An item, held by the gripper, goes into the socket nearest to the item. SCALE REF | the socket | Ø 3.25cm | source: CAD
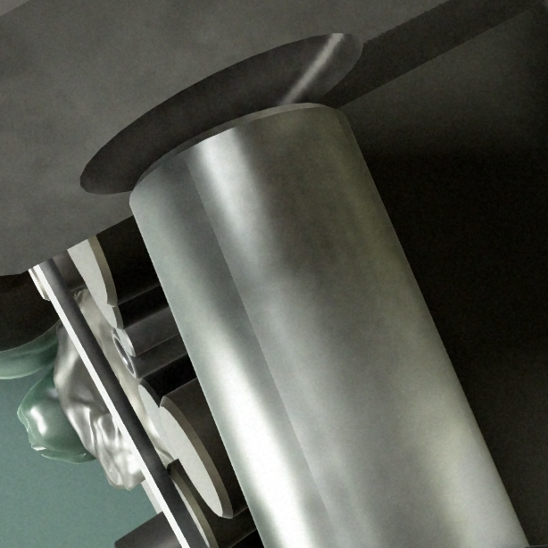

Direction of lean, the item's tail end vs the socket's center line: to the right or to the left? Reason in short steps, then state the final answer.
Leading end at [236, 157]
30 mm back along its center line: [330, 386]
If it were straight, that would be at [346, 374]
The difference has a component of 19.1 px to the left
At about 8.23 px/mm, that's 19.1 / 8.23 = 2.3 mm
Its tail end leans asin(2.3 / 30) = 4° that way, so its leading end points to the right
=> left
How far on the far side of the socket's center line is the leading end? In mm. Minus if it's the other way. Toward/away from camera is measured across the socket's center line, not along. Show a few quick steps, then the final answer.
Leading end at [236, 157], socket at [224, 123]
Gap along the axis ≈ 1.9 mm
Pushed straight in, it lands at [229, 143]
Its miss has a component of 19.6 px further from the camera
Scale that way ≈ 1.95 px/mm
Offset = 19.6 / 1.95 = 10.1 mm
=> 10.1
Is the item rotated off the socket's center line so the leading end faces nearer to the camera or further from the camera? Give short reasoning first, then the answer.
If it were straight, the item would be seen about 80° from end-on
It's seen about 74° from end-on
Its tail end leans 80 - 74 = 6° nearer to the camera, so its leading end points further from the camera
=> further
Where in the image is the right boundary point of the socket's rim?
[362, 52]
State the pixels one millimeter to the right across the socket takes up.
9.4
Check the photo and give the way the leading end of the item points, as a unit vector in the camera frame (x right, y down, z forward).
[-0.38, -0.92, 0.08]
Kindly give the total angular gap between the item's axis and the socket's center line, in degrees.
8°
